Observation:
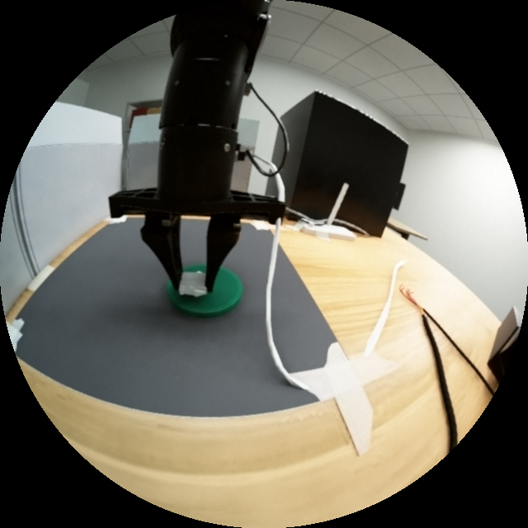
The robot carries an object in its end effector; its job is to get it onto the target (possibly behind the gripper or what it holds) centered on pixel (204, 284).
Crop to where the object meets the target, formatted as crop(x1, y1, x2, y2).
crop(80, 230, 260, 410)
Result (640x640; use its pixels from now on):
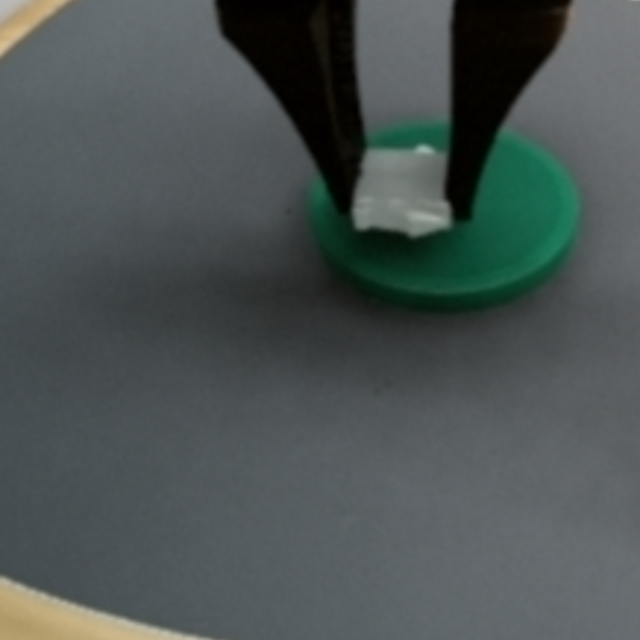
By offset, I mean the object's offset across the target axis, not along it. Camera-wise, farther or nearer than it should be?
Nearer
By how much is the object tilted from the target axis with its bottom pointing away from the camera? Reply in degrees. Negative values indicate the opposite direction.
3
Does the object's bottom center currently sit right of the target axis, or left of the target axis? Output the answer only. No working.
Left
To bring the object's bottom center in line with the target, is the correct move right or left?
Right
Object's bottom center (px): x=407, y=199
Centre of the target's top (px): x=443, y=193
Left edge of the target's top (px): x=308, y=195
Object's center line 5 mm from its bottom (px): x=406, y=186
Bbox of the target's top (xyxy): [307, 121, 578, 293]
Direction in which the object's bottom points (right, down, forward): [-0.19, 0.82, 0.54]
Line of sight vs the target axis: 52°
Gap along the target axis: 10 mm
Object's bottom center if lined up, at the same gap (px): x=443, y=166
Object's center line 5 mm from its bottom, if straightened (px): x=406, y=185
